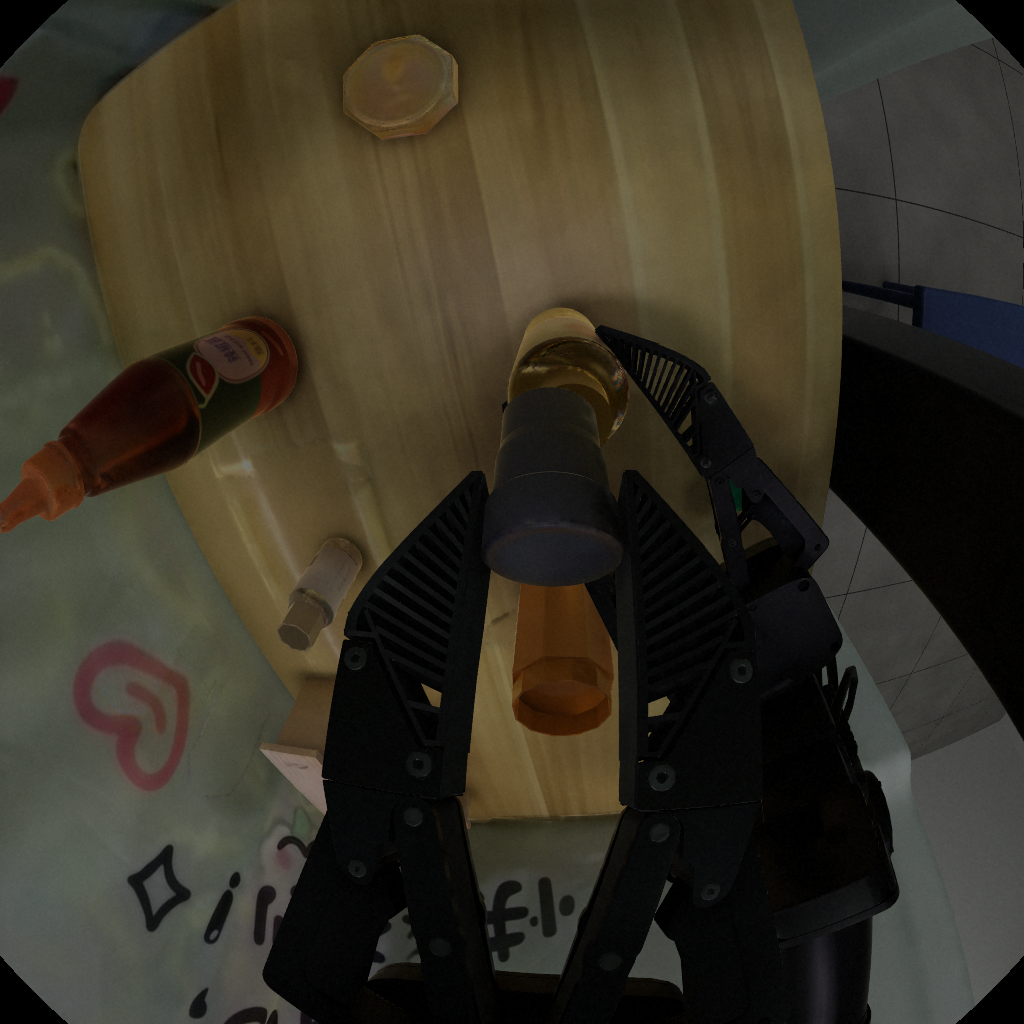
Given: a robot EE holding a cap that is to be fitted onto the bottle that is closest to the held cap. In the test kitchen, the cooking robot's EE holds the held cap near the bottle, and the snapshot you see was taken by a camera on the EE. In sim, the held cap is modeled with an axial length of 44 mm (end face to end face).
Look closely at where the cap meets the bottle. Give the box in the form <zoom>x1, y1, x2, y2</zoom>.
<zoom>390, 320, 750, 680</zoom>
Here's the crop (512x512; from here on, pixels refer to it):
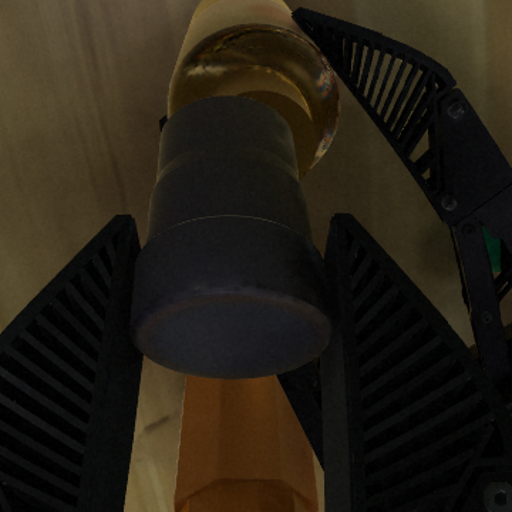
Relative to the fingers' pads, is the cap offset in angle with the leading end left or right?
Left
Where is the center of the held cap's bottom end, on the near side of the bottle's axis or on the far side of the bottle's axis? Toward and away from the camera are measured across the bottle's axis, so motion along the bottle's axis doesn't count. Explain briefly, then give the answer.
Leading end at (226, 142), bottle at (259, 144)
Gap along the axis ≈ 10.3 mm
Pushed straight on, it lands at (226, 126)
Its miss has a component of 20.2 px to the near side
Scale that way ≈ 4.37 px/mm
Offset = 20.2 / 4.37 = 4.6 mm
Answer: Near side
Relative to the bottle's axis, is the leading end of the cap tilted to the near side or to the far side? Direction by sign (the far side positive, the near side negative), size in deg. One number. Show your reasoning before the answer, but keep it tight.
If it were straight, the cap would be seen about 19° from end-on
It's seen about 47° from end-on
Its back end leans 47 - 19 = 28° to the far side, so its leading end points to the near side
Answer: -28
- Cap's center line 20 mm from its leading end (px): (227, 222)
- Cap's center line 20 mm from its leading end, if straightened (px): (226, 180)
